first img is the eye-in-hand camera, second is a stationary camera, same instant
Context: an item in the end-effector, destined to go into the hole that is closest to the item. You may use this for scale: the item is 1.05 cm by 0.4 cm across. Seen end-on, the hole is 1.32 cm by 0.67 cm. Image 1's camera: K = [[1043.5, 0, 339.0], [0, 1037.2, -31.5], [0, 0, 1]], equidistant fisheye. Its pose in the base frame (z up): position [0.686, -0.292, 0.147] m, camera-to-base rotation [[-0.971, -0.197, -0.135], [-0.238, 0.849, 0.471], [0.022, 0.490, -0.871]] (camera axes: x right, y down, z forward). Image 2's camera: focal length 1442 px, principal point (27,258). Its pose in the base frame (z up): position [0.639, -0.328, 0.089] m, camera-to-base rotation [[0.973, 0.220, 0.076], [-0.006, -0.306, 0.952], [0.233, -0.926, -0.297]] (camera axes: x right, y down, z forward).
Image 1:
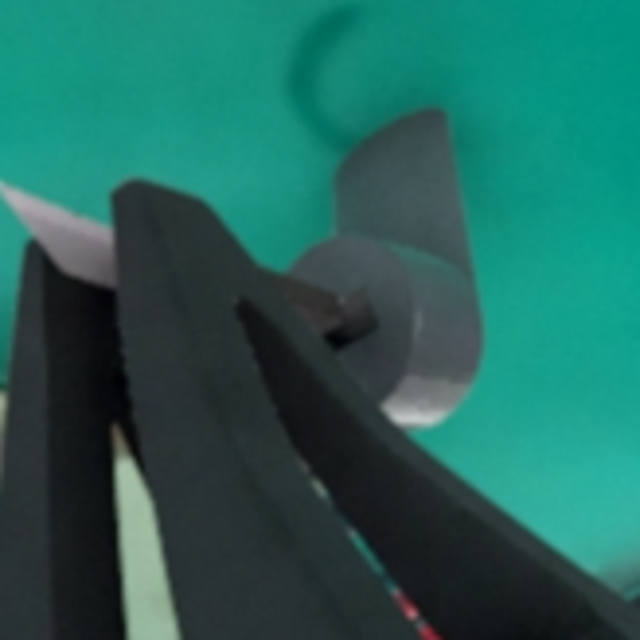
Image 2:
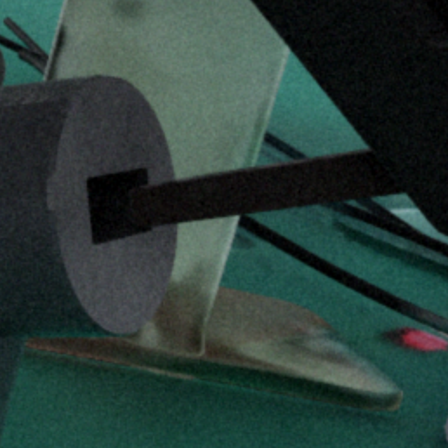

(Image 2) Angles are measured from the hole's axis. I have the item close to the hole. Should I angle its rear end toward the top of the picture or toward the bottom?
Bottom
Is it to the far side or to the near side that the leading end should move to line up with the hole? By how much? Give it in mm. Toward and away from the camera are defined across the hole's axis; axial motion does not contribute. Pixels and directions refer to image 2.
0 mm
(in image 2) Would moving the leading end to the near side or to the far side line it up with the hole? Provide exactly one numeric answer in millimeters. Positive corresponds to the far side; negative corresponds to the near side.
0
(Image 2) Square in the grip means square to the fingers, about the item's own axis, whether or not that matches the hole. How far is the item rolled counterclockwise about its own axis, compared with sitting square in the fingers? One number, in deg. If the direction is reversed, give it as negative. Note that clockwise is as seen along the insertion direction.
0
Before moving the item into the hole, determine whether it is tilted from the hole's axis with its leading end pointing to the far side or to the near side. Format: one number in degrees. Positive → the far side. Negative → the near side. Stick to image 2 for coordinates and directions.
11
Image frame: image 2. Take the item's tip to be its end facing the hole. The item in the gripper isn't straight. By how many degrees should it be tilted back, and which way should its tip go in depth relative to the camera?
11°, tip toward the camera
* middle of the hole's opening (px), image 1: (336,327)
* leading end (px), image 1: (315,324)
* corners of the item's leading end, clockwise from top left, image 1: (279,328), (342,295), (352,320), (289,353)
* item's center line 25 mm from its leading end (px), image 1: (211,291)
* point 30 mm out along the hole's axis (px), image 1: (174,290)
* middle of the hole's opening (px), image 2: (120,205)
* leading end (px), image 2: (156,203)
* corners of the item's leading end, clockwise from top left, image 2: (121,190), (183,177), (189,215), (127,229)
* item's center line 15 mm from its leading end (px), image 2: (281,185)
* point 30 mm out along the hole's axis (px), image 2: (409,186)
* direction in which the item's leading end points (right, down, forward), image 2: [-0.73, 0.09, 0.68]
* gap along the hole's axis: 4 mm
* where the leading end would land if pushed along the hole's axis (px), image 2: (123,205)
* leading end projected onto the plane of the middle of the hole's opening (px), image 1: (333,328)
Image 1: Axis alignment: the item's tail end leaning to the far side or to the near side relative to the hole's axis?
near side
